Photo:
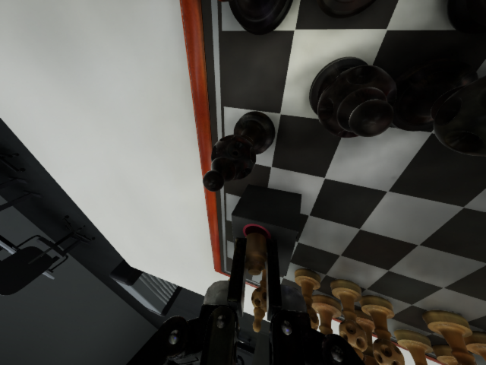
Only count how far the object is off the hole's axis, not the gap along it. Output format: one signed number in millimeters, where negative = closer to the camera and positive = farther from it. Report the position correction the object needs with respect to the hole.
-2
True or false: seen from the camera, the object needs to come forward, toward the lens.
True
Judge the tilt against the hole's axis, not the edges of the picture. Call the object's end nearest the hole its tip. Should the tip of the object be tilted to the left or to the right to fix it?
The tip should be tilted to the right.
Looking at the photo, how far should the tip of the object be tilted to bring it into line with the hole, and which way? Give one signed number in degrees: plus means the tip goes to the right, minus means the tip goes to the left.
14°
